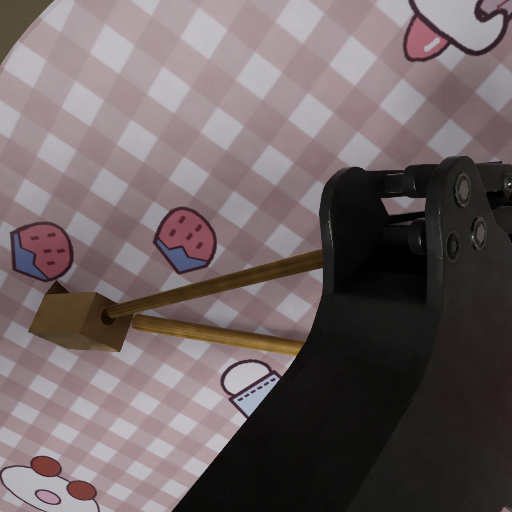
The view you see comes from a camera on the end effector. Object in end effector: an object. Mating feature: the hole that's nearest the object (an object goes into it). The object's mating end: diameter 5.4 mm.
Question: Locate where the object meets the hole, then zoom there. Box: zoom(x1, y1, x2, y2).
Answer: zoom(80, 250, 180, 350)
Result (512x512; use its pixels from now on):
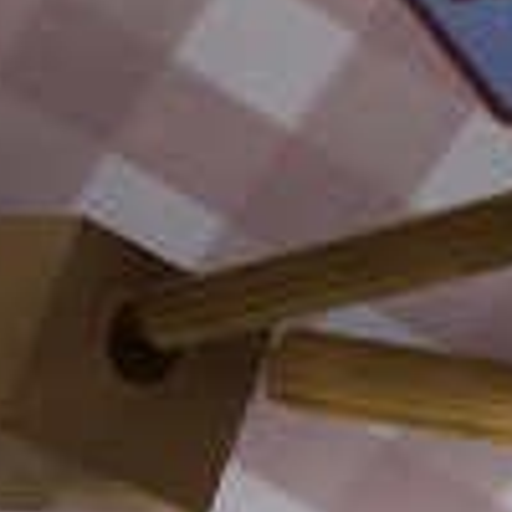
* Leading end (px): (153,320)
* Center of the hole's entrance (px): (146,341)
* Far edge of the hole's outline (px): (186,341)
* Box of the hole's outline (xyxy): [105, 294, 185, 389]
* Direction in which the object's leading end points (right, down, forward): [-0.89, 0.24, 0.38]
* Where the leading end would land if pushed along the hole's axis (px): (138,320)
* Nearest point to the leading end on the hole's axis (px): (161,341)
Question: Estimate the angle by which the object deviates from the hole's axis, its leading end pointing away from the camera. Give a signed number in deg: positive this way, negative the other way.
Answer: -14
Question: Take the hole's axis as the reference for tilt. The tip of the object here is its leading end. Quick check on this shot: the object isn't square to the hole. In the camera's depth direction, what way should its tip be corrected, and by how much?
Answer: Away from the camera, 14°
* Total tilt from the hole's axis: 17°
